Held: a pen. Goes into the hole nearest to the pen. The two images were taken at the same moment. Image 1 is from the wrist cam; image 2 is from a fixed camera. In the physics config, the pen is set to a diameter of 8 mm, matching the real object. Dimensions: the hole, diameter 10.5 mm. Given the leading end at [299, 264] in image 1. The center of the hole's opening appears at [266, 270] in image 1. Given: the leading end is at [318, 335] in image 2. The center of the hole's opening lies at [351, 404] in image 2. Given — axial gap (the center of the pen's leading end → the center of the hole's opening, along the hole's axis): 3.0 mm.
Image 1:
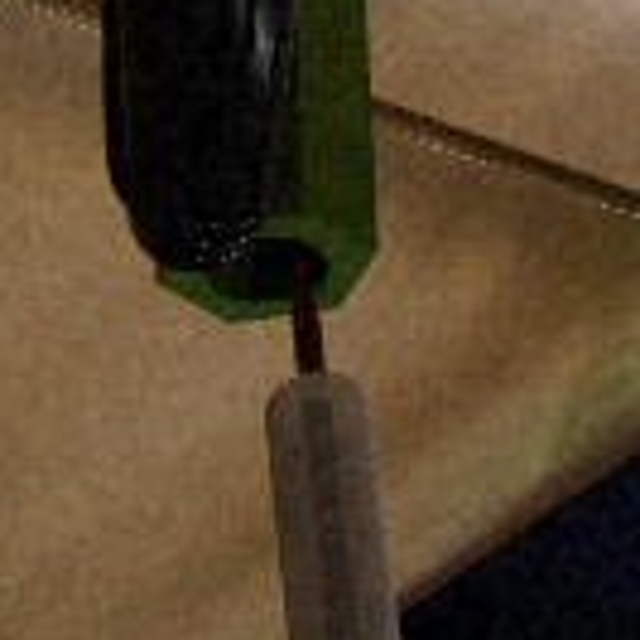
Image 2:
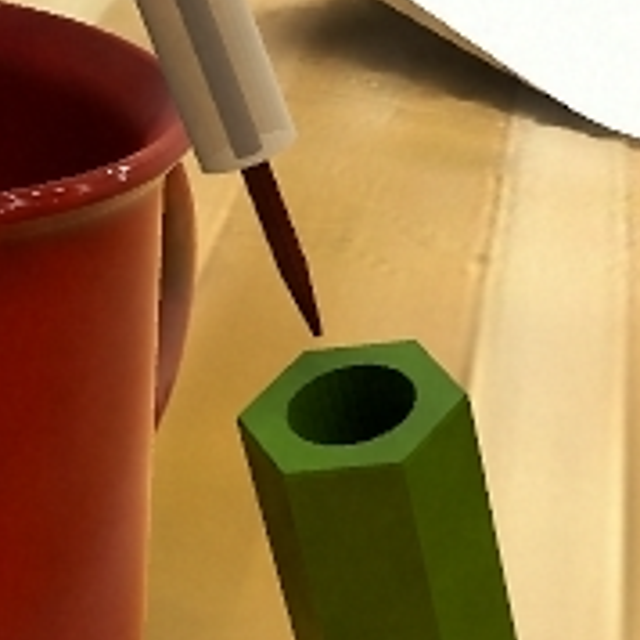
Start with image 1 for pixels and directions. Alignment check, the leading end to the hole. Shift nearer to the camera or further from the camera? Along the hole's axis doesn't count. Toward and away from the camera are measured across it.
Further

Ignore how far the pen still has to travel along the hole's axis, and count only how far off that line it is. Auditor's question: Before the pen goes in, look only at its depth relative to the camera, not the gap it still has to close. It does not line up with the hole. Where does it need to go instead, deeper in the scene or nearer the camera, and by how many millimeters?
Deeper in the scene, 5.6 mm

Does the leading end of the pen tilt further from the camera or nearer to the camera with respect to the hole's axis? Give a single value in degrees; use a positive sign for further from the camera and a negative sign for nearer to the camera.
16

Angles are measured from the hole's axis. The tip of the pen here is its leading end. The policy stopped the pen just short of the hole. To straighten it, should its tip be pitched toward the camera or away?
Its tip should be pitched toward the camera.
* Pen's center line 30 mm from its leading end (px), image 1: [332, 546]
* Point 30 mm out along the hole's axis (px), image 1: [277, 601]
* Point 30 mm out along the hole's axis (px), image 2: [274, 72]
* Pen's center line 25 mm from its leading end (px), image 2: [207, 44]
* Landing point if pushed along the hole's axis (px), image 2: [325, 365]
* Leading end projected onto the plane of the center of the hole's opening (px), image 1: [297, 232]

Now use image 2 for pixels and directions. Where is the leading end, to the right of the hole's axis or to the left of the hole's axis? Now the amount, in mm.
Left, 1.3 mm
